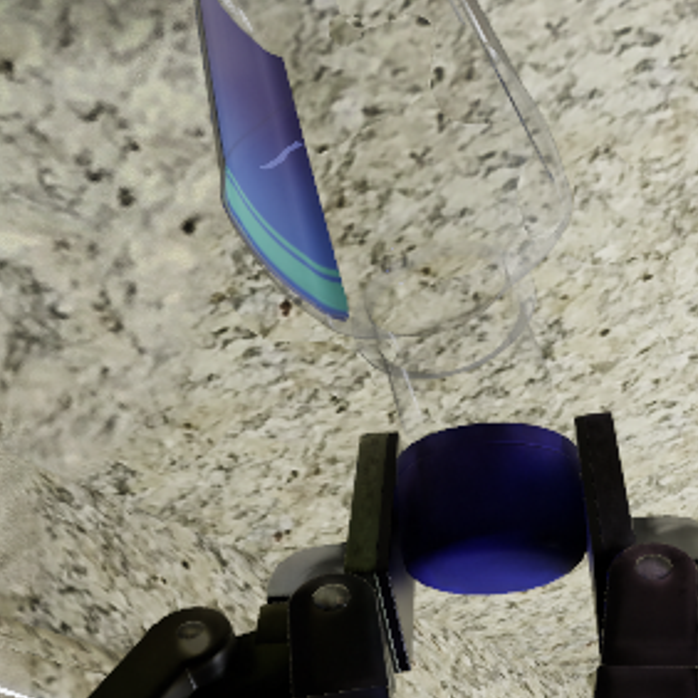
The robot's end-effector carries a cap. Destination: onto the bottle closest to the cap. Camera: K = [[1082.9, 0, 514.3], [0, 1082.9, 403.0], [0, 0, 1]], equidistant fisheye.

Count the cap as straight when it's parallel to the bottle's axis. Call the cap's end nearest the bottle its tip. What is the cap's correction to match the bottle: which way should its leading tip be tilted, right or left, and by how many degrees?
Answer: Left, 14 degrees

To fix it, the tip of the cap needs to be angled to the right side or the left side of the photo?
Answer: It needs to be angled to the left side.

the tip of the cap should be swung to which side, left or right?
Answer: left

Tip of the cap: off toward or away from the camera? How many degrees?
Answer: Toward, 8°

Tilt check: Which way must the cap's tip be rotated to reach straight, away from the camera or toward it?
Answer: The tip must be rotated 8° away from the camera.

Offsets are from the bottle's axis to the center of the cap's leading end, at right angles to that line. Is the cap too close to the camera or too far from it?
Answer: Too far
